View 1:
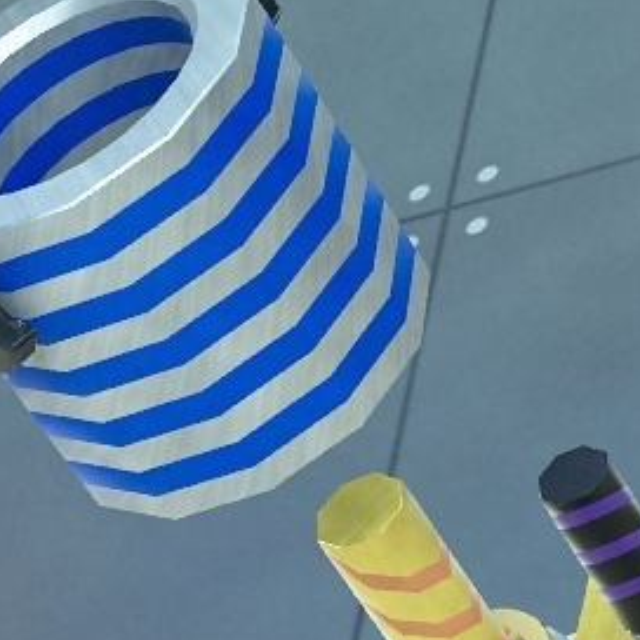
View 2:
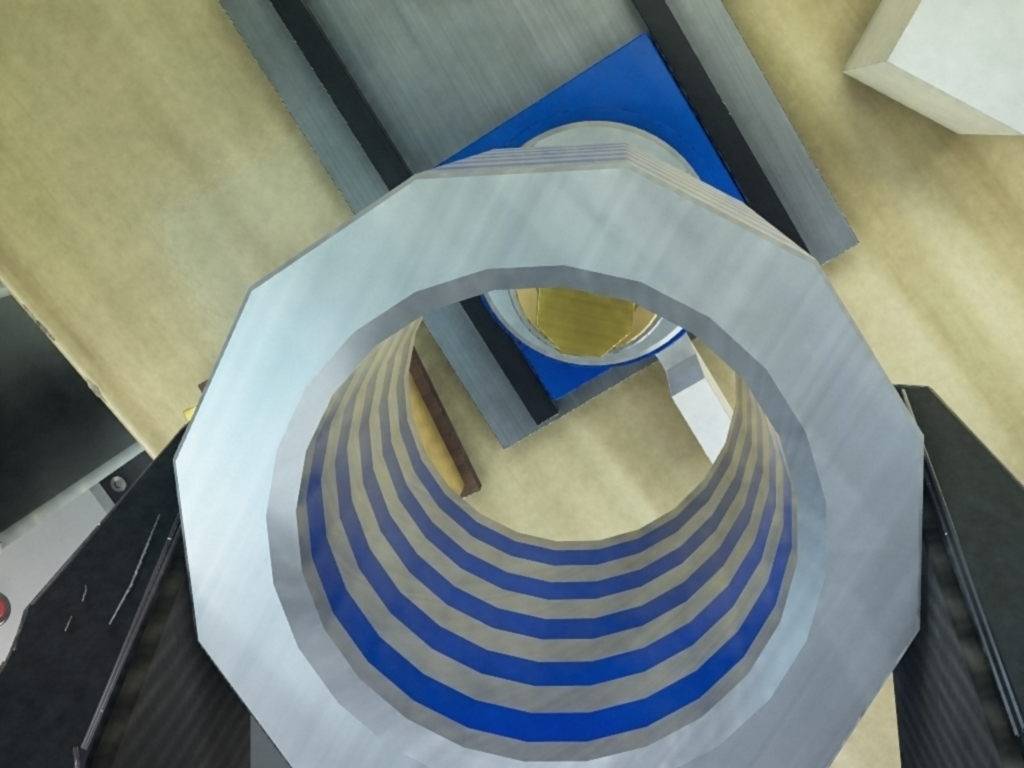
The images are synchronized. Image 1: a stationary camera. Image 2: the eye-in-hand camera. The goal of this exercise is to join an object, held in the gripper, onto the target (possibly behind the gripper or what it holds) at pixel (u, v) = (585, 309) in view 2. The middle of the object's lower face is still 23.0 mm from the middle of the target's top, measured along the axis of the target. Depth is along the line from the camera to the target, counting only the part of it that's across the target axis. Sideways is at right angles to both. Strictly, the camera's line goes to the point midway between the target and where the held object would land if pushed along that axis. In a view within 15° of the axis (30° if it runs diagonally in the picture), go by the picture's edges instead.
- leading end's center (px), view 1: [249, 366]
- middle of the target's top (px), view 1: [358, 509]
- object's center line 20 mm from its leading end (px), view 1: [164, 243]
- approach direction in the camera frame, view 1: [0.45, 0.70, 0.55]
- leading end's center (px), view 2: [571, 383]
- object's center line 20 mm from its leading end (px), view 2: [560, 439]
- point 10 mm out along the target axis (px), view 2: [583, 323]
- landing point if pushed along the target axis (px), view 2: [577, 341]
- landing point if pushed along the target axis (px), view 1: [340, 498]

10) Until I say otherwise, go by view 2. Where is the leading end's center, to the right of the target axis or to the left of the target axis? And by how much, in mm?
left, 0.9 mm

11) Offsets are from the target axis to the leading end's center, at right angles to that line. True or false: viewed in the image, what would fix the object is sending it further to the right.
True

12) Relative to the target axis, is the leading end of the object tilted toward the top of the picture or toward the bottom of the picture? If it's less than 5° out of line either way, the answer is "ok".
ok

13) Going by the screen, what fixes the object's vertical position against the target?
Bring it higher

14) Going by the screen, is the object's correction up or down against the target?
The correction is up on the screen.

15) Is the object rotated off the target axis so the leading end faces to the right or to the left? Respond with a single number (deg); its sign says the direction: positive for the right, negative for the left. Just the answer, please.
1
